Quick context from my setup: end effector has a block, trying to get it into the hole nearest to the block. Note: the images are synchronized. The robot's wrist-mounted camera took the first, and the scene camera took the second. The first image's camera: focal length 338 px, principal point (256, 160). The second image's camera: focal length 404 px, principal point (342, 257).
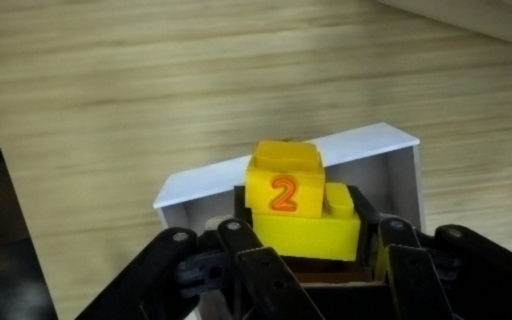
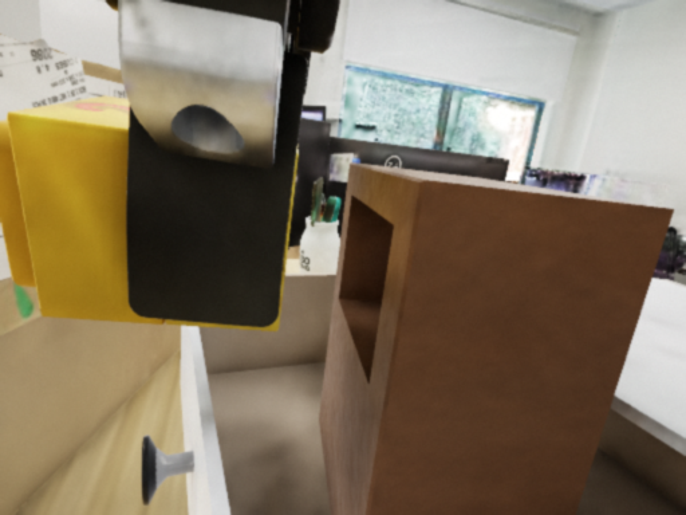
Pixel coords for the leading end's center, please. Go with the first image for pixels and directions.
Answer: (298, 237)
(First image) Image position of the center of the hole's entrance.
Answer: (309, 253)
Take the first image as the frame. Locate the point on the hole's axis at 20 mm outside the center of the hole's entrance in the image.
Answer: (312, 219)
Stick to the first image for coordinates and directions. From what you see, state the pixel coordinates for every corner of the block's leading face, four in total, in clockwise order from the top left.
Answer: (252, 218), (344, 224), (355, 261), (243, 252)
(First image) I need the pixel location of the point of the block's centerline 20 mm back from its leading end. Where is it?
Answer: (301, 199)
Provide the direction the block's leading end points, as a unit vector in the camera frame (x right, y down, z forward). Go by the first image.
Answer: [-0.03, 0.95, 0.31]
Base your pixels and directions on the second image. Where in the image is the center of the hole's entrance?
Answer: (358, 272)
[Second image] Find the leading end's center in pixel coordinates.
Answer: (288, 206)
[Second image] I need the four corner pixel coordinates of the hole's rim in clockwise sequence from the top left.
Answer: (351, 194), (393, 224), (369, 386), (338, 299)
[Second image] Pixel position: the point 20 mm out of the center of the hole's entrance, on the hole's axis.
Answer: (280, 266)
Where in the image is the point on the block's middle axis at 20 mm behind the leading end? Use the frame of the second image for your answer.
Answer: (191, 194)
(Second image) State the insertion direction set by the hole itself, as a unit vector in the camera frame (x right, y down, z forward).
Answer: [0.98, 0.08, 0.16]
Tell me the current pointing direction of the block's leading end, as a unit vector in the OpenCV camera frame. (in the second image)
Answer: [0.98, 0.10, 0.17]
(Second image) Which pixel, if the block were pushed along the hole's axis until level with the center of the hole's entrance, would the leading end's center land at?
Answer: (376, 214)
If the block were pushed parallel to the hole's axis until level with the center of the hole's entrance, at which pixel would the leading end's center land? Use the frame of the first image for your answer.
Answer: (295, 272)
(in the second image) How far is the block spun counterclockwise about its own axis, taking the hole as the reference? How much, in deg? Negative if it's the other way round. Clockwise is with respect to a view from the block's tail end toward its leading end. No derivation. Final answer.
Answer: -10
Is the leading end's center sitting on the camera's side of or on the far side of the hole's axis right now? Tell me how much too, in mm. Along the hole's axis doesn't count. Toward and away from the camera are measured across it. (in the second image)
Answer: 13.8 mm to the camera's side
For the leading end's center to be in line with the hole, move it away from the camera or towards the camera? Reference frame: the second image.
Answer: Away
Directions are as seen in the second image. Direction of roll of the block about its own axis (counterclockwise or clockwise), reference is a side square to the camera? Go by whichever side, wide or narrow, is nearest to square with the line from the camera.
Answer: Clockwise
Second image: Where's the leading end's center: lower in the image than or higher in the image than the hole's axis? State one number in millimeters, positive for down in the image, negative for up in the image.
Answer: -13.9
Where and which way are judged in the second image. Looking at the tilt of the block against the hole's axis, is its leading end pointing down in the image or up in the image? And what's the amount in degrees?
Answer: 1° down
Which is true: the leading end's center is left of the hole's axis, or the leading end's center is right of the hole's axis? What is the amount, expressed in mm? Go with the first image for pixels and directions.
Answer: 6.1 mm left
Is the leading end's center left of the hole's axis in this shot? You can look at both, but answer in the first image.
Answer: Yes
